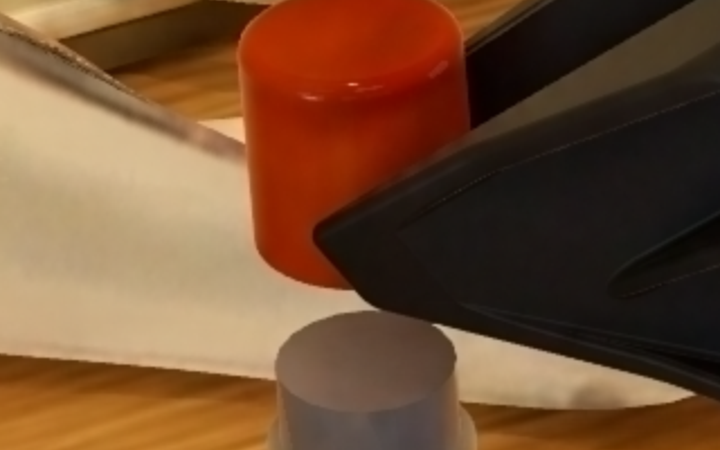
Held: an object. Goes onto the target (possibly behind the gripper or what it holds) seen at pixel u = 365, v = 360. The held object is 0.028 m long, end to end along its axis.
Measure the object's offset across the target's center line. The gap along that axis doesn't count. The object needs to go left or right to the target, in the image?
Left

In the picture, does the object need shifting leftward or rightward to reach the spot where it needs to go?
It needs shifting leftward.

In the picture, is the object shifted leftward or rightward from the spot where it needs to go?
It's shifted rightward.

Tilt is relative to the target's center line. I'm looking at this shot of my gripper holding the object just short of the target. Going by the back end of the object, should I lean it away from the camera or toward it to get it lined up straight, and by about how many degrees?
Toward the camera, 2°

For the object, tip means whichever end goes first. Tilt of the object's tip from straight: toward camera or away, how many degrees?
Toward, 2°

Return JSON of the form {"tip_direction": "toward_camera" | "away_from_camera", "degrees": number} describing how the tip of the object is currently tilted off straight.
{"tip_direction": "toward_camera", "degrees": 2}

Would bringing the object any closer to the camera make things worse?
No

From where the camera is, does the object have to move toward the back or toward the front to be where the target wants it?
front
